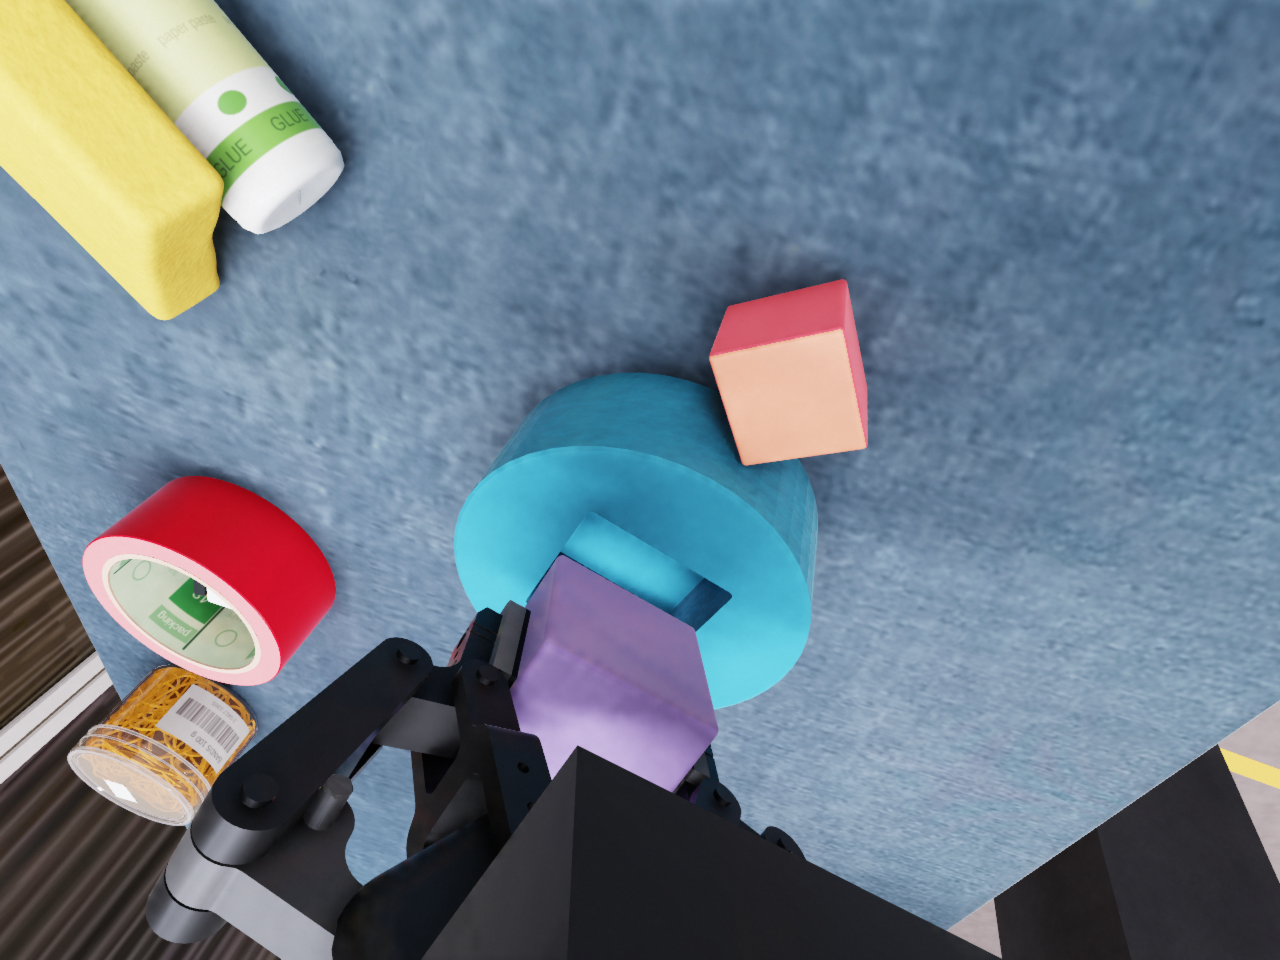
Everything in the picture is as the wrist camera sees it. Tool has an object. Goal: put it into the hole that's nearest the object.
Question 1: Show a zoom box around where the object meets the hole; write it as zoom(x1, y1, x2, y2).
zoom(390, 400, 820, 830)
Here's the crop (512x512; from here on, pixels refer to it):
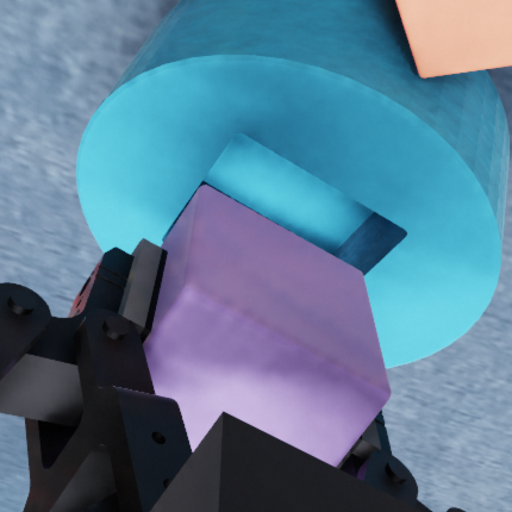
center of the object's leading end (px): (233, 302)
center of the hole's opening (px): (277, 237)
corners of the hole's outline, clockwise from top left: (237, 130), (410, 232), (310, 326), (159, 241)
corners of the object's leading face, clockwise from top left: (202, 179), (365, 271), (261, 412), (102, 332)
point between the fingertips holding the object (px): (232, 333)
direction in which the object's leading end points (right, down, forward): [-0.05, -0.30, 0.95]
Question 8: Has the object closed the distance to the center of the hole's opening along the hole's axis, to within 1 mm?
no
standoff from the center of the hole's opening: 27.1 mm
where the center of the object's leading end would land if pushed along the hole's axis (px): (261, 229)
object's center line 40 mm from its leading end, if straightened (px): (179, 438)
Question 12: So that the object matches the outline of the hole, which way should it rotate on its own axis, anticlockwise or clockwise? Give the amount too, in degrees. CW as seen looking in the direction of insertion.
anticlockwise, 2°
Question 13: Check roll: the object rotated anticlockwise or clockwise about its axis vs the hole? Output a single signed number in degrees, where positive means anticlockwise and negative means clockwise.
-2
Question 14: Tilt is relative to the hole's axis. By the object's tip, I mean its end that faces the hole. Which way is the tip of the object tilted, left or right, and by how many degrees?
Left, 10 degrees
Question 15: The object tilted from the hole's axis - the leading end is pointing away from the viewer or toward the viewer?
away
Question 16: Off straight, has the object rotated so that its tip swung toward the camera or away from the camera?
Away from the camera
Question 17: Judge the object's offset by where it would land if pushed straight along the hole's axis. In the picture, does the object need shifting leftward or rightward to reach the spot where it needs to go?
It needs shifting rightward.
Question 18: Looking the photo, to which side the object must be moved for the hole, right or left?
Right
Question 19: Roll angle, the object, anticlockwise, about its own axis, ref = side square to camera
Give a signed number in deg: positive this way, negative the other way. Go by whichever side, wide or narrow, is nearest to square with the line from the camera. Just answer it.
-29
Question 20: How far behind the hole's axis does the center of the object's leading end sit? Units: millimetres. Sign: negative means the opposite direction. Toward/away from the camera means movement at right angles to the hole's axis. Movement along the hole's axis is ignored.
-0.7
